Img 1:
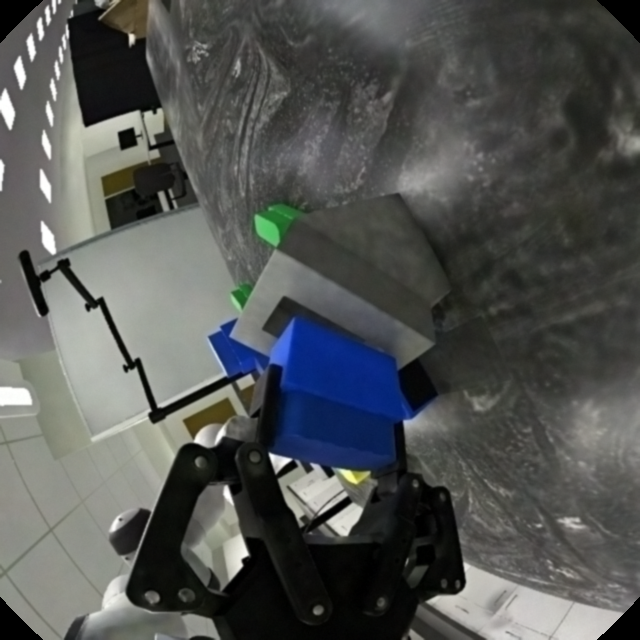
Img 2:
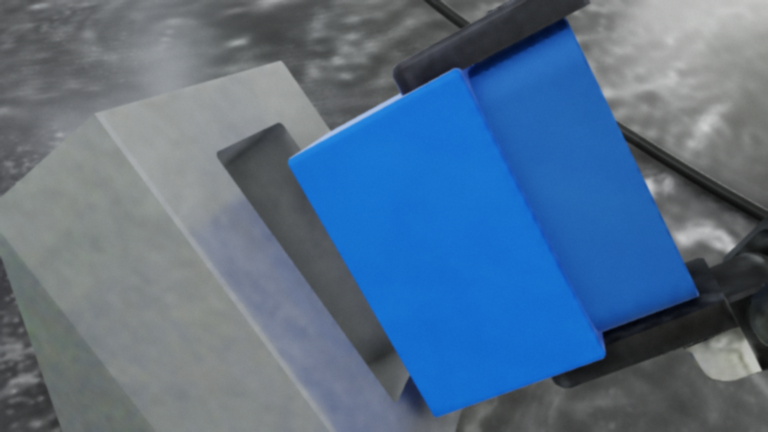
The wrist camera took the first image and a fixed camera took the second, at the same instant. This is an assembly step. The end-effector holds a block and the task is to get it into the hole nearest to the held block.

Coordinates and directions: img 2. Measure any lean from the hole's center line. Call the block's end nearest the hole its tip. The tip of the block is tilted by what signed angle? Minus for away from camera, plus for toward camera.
+5°
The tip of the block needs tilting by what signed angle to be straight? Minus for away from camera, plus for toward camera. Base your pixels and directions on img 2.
-5°
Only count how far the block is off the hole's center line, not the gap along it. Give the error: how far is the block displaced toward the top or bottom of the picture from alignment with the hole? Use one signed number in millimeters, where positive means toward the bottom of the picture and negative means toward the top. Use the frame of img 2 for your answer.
+8.1 mm
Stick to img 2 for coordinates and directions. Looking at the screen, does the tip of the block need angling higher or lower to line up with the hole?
Lower
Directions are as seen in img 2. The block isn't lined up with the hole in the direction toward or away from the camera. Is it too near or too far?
Too far
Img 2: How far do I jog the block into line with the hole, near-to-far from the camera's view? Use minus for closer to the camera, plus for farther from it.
-2.9 mm
